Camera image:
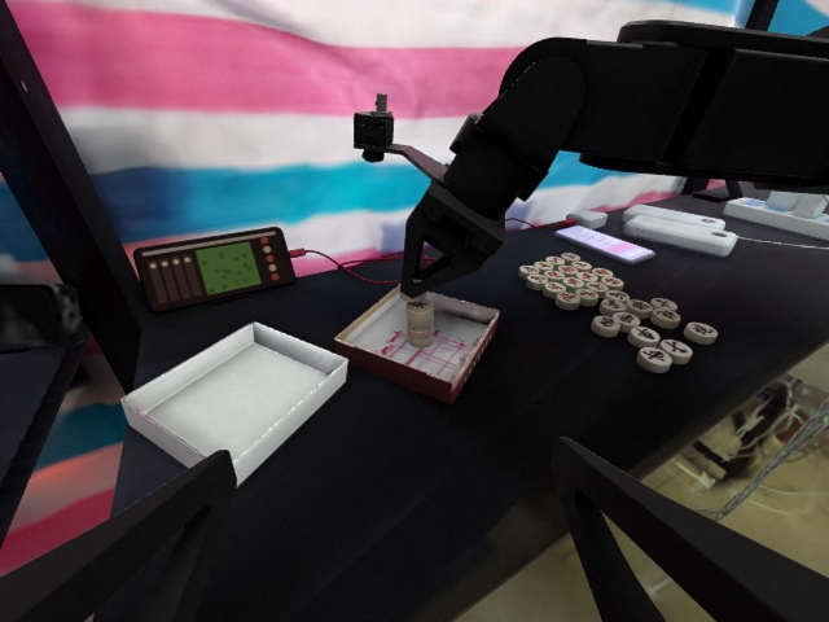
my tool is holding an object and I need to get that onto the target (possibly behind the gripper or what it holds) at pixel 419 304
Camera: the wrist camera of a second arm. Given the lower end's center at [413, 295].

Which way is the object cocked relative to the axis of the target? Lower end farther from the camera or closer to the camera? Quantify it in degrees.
0 degrees
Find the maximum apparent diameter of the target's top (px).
28
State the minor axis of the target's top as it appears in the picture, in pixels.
15
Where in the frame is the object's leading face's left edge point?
[399, 294]
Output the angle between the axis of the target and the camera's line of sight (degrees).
58
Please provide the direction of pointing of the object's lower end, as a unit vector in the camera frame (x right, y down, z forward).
[-0.02, 0.84, 0.55]
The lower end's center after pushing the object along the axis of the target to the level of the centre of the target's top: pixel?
[413, 300]
